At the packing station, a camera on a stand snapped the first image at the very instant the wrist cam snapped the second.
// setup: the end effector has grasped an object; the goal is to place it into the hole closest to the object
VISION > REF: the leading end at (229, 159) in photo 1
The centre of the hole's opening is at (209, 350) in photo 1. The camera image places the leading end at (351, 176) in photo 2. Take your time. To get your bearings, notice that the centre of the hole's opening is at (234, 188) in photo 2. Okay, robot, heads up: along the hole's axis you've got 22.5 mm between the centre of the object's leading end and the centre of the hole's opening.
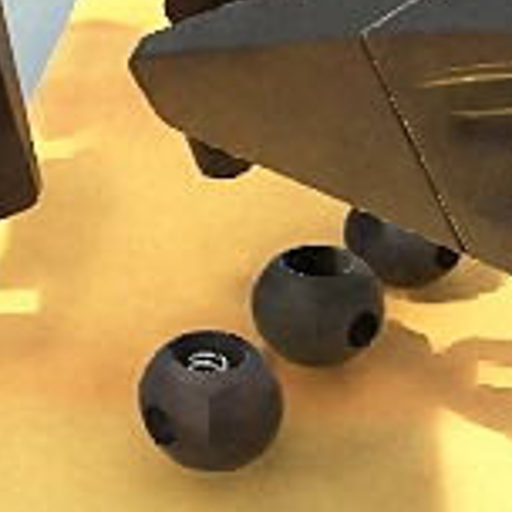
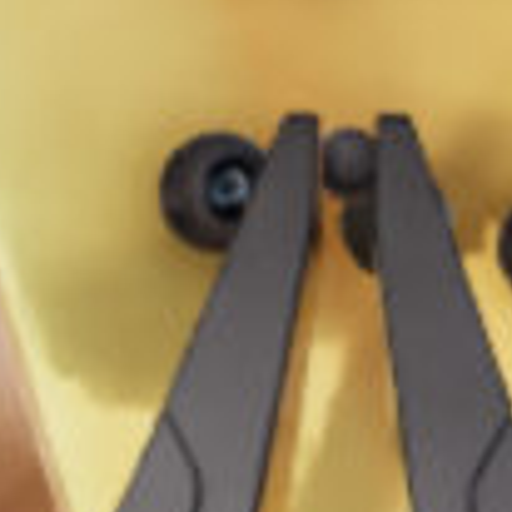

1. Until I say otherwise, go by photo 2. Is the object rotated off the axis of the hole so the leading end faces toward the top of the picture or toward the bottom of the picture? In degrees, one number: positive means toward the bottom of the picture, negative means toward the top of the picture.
10

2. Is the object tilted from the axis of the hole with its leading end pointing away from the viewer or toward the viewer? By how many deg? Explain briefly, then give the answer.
Leading end at (351, 176)
10 mm back along its center line: (349, 161)
If it were straight, that would be at (384, 170)
The difference has a component of 29.4 px toward the viewer
At about 7.53 px/mm, that's 29.4 / 7.53 = 3.9 mm
Its rear end leans asin(3.9 / 10) = 23° that way, so its leading end points away from the viewer
=> Away, 23°

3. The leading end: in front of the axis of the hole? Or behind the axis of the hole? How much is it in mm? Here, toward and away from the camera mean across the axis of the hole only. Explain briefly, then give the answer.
Photo 2: leading end at (351, 176), hole at (234, 188)
Photo 1: leading end at (229, 159), hole at (209, 350)
Let g be the gap along the axis, d the offset away from photo 2's camera, and s the offset downward in photo 2
s ≈ 1.1 mm
In photo 2 it looks 15.0 mm out along the axis: 0.31 g + 0.95 d - 0.01 s = 15.0
In photo 1 it looks 23.4 mm out along the axis: 0.86 g + 0.5 d - 0.11 s = 23.4
Solving: g = 22.4 mm, d = 8.5 mm
=> Behind, 8.5 mm

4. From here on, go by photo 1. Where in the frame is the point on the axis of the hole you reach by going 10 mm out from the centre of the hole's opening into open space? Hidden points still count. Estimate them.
(207, 279)

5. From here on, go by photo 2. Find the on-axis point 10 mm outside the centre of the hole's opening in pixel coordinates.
(257, 184)

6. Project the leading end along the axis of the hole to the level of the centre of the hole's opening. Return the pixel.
(291, 186)

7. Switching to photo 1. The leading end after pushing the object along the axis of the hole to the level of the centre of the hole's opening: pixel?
(231, 319)
